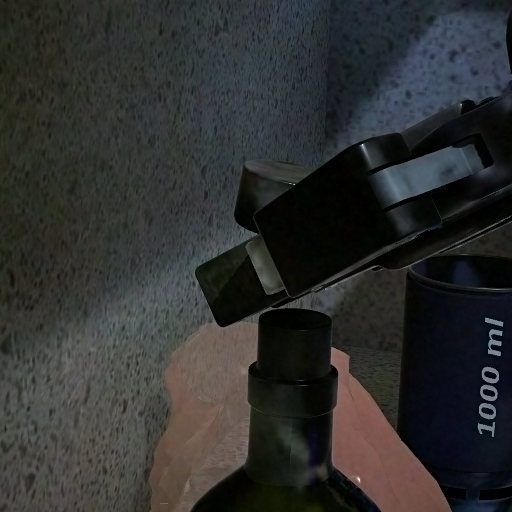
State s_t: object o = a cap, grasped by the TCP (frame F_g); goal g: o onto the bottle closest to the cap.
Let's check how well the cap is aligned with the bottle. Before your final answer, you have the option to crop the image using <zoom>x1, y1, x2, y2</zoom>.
<zoom>190, 150, 430, 390</zoom>
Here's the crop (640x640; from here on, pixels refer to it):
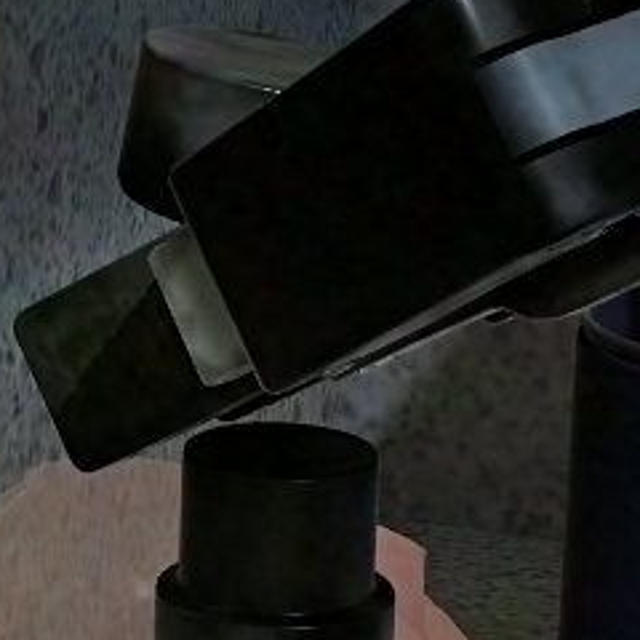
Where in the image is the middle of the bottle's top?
[281, 448]
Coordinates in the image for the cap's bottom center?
[234, 207]
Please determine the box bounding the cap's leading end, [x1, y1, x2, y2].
[115, 168, 352, 247]
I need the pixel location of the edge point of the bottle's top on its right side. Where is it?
[381, 452]
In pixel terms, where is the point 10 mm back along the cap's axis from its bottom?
[250, 129]
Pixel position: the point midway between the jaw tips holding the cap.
[131, 375]
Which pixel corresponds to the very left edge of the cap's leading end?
[115, 183]
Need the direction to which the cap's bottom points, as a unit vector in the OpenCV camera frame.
[-0.19, 0.94, 0.28]
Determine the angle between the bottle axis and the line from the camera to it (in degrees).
73
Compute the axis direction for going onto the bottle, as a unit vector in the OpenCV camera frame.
[-0.03, 0.97, 0.24]
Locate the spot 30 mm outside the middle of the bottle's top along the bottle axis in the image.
[291, 213]
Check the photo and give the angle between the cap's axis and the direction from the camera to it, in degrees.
75
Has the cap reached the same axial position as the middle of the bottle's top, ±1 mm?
No
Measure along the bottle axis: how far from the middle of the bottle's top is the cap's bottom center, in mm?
30.0 mm
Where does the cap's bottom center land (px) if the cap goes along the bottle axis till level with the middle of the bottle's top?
[225, 440]
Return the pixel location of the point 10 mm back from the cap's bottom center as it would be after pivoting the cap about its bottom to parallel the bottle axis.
[237, 127]
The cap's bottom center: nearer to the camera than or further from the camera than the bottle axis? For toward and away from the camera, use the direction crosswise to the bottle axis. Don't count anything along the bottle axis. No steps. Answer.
Further
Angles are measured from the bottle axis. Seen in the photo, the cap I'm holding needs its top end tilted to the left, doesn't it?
Yes
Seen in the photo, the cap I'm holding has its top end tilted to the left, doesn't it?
No
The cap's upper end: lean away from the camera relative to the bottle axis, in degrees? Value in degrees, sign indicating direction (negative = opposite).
-2
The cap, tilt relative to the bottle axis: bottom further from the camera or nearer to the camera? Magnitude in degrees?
2 degrees further
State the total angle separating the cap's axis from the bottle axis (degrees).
10
